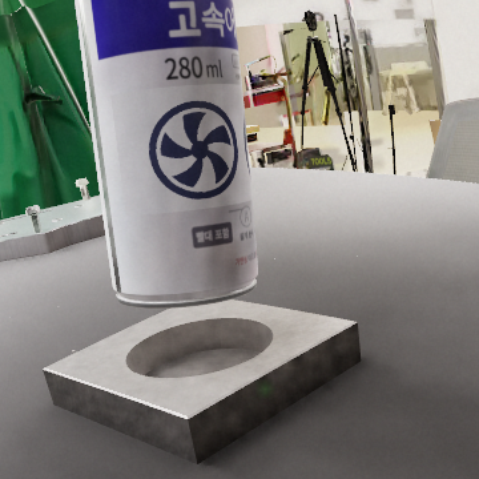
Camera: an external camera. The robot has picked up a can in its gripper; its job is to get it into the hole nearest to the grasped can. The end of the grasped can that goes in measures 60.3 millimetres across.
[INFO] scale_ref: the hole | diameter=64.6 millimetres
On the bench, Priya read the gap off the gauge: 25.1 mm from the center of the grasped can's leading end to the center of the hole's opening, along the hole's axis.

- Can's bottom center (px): (186, 290)
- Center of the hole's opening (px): (198, 345)
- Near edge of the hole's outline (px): (204, 374)
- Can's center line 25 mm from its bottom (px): (180, 232)
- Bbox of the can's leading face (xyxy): [117, 275, 256, 309]
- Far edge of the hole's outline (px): (193, 321)
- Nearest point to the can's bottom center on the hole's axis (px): (187, 290)
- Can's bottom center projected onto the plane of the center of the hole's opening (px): (197, 345)

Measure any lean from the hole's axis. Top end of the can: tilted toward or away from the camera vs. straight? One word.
away

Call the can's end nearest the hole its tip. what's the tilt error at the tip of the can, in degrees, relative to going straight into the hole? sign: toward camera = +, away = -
+4°

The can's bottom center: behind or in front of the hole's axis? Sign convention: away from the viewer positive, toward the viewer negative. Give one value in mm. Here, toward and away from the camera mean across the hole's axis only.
0

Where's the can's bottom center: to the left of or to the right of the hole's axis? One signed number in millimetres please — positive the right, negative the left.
0

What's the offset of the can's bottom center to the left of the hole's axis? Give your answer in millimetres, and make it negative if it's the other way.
0

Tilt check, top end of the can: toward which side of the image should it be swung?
Left

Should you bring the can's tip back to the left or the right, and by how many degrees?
The right, 5°
